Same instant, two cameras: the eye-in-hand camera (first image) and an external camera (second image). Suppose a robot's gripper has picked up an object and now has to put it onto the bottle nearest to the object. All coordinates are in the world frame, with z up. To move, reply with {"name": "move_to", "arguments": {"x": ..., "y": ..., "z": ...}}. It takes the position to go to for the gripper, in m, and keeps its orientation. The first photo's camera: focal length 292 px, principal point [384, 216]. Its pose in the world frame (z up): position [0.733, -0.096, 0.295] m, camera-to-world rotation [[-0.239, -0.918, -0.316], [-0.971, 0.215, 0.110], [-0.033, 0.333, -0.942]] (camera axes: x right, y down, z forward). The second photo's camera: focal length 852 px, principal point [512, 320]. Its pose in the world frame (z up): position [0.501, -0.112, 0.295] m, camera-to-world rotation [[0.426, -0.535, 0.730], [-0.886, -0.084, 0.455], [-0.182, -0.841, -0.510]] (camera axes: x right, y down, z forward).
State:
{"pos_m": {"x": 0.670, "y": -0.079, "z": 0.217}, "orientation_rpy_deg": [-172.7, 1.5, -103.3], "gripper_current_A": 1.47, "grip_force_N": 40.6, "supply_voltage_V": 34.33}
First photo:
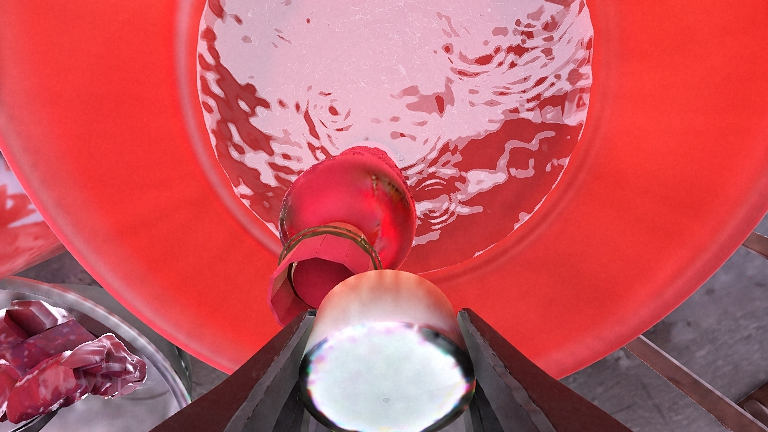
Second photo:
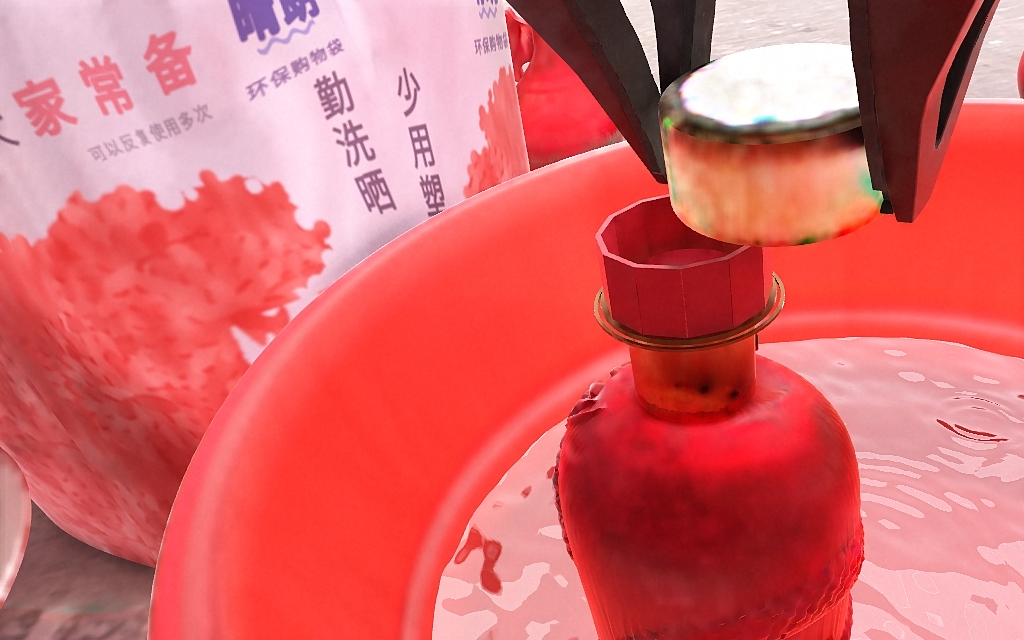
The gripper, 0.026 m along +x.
{"name": "move_to", "arguments": {"x": 0.696, "y": -0.079, "z": 0.217}}
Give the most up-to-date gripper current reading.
1.47 A
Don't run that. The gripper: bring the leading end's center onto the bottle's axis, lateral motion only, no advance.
{"name": "move_to", "arguments": {"x": 0.676, "y": -0.055, "z": 0.217}}
